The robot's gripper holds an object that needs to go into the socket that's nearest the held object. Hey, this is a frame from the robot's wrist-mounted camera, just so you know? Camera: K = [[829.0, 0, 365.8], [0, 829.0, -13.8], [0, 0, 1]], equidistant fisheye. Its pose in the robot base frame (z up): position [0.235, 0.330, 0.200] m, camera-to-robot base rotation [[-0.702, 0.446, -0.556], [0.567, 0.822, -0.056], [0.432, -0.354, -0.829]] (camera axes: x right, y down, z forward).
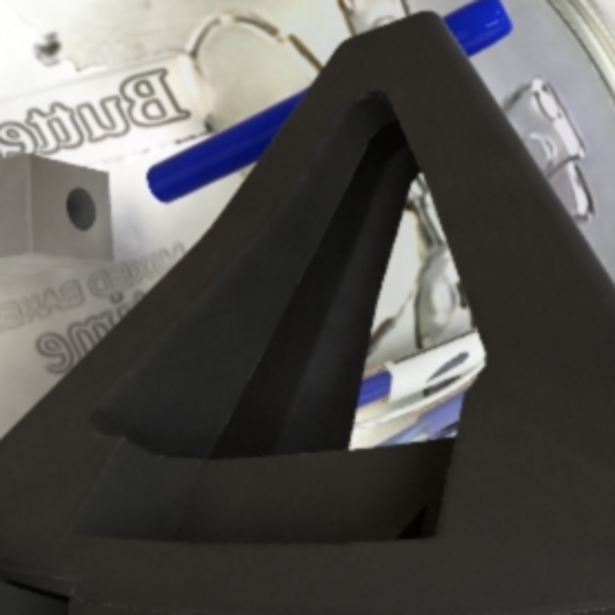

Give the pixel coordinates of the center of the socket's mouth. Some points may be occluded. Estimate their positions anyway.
(81, 209)
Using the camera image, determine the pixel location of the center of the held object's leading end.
(158, 185)
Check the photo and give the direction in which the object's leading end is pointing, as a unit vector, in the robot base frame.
[0.70, -0.12, -0.70]
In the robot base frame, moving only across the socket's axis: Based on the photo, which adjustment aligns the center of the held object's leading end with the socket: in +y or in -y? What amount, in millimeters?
+y, 2.0 mm
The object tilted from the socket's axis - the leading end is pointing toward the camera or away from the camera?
Toward
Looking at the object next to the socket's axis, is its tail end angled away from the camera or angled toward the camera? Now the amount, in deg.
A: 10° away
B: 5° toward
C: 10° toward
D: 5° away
D
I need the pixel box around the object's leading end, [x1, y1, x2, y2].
[145, 166, 171, 204]
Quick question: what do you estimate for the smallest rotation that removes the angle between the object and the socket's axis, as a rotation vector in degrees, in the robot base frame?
[-7, 7, -8]
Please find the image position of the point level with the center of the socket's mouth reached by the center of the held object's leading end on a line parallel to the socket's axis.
(66, 203)
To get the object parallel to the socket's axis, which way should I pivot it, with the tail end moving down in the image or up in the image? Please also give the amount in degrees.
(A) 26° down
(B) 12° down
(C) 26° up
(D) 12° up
B
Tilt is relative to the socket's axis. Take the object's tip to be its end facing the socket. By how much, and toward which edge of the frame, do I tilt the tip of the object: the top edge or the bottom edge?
12° toward the top edge
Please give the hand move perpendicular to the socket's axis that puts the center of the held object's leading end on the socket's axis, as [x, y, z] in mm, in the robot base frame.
[-2.0, 2.0, -2.3]
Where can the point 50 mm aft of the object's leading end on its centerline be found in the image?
(465, 32)
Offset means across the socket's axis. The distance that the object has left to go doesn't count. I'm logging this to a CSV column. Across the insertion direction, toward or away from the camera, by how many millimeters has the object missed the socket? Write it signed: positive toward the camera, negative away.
3.4
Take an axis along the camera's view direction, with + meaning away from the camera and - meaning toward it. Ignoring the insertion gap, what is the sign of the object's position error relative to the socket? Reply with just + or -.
-
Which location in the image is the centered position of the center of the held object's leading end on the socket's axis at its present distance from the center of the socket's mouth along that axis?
(173, 191)
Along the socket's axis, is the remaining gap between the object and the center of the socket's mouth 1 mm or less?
No
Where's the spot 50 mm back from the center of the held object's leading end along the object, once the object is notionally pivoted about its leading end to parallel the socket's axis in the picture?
(486, 109)
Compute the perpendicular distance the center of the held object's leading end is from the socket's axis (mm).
3.6 mm
